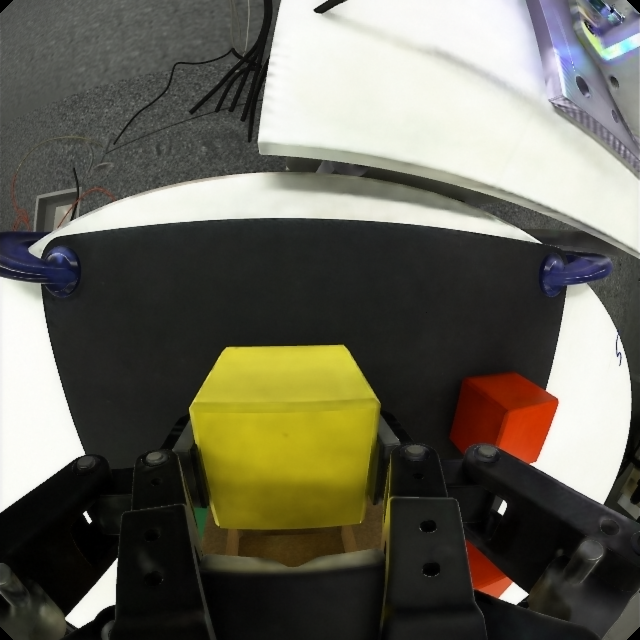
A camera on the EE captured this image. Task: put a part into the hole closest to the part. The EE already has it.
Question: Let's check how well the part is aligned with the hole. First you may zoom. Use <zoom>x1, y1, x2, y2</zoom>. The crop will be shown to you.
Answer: <zoom>110, 290, 440, 620</zoom>
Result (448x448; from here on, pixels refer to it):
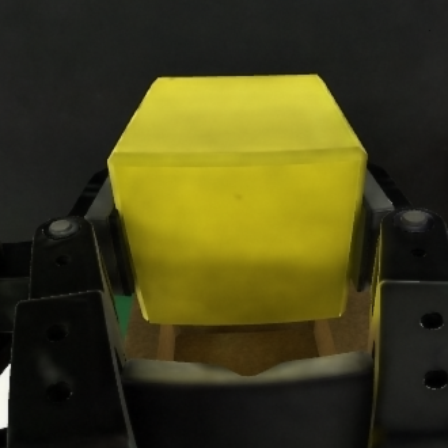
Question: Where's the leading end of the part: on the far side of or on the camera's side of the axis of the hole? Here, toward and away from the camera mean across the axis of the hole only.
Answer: far side
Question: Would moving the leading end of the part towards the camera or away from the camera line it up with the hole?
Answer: towards
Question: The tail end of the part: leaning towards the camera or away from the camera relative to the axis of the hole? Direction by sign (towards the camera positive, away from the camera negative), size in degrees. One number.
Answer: -1
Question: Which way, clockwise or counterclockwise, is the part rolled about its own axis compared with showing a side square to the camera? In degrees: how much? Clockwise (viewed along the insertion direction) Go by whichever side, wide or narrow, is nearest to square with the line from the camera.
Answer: clockwise, 1 degree
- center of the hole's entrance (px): (246, 349)
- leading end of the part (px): (242, 262)
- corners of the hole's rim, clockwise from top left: (165, 288), (317, 284), (353, 413), (150, 423)
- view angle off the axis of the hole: 33 degrees
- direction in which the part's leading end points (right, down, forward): [-0.01, 0.97, 0.22]
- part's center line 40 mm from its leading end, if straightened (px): (238, 143)
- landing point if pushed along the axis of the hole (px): (244, 315)
